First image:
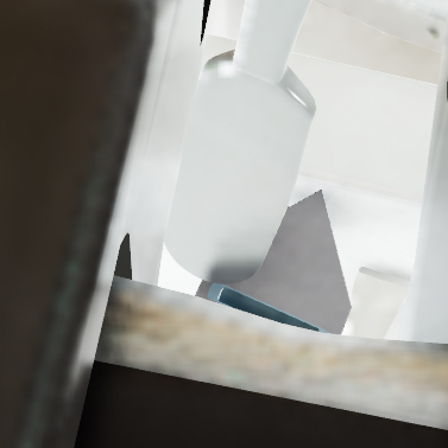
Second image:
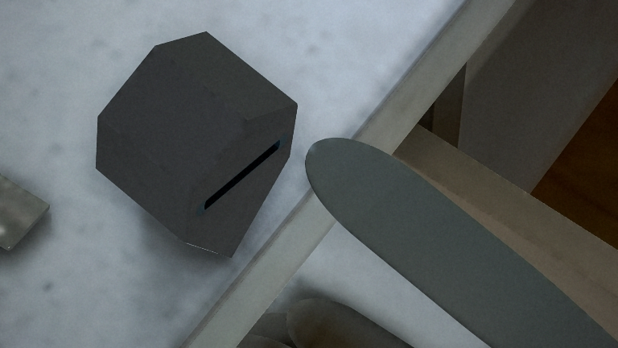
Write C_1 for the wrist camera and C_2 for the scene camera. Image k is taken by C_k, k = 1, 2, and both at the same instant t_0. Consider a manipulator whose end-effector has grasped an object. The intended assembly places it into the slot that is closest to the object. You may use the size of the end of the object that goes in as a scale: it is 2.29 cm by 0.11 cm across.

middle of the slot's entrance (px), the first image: (268,314)
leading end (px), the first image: (201,277)
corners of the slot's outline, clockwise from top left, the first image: (222,285), (320,329), (314,344), (216,300)
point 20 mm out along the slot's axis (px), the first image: (281,289)
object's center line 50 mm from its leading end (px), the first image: (227,195)
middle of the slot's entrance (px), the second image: (242,174)
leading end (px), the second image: (312,145)
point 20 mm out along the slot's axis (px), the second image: (305,226)
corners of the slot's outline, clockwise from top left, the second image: (204,201), (280,138), (279,148), (203,211)
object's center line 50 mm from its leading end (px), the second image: (473,276)
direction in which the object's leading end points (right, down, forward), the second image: [-0.73, -0.60, 0.32]
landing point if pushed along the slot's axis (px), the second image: (294,130)
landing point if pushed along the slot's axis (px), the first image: (199,284)
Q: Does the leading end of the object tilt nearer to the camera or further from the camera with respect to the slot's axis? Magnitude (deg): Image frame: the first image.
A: nearer, 1 degree
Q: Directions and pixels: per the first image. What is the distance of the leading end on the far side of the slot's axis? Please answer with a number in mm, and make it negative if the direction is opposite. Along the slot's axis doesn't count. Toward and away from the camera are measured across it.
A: 0.3
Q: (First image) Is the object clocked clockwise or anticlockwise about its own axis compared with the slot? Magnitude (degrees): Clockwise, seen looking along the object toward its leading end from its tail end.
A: anticlockwise, 2 degrees
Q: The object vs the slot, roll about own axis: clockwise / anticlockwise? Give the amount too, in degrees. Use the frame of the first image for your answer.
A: anticlockwise, 2 degrees
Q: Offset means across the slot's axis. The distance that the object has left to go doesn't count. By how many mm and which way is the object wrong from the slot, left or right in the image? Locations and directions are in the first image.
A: 18.0 mm left
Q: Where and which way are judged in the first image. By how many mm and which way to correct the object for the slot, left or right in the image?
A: 18.0 mm right
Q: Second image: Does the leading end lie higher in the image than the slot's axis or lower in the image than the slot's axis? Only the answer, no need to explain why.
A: higher
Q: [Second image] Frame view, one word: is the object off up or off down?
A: up
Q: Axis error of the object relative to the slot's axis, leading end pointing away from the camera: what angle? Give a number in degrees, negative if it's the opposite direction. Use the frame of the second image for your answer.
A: 0
